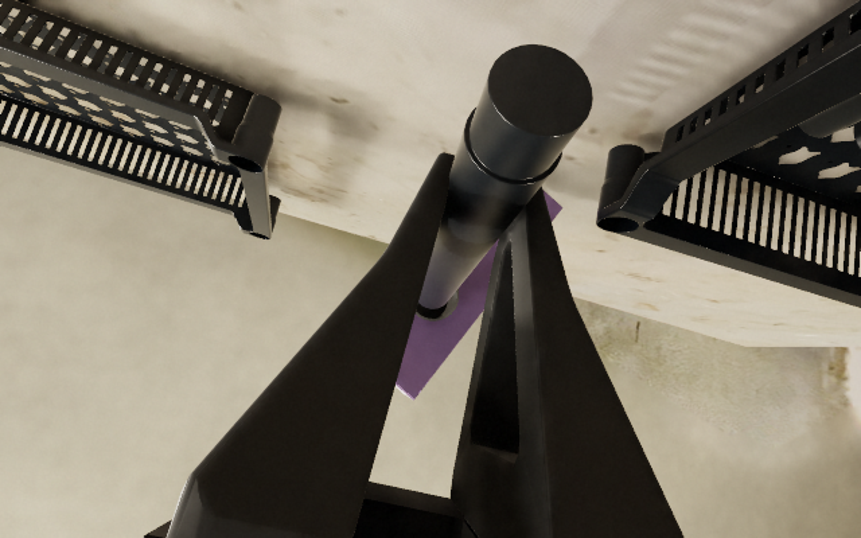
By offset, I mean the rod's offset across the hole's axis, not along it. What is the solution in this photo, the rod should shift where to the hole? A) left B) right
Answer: B
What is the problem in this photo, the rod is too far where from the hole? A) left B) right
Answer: A
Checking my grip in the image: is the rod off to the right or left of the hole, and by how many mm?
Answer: Left, 1.8 mm
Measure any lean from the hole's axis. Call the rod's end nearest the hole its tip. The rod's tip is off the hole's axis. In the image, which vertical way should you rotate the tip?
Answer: Up
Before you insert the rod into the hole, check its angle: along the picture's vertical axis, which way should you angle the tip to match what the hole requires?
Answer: Up
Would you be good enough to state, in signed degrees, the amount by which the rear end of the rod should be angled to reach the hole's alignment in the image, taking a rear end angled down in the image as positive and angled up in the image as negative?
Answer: +4°
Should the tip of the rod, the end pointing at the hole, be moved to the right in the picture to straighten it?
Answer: No
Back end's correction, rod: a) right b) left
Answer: a
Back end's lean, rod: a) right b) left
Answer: b
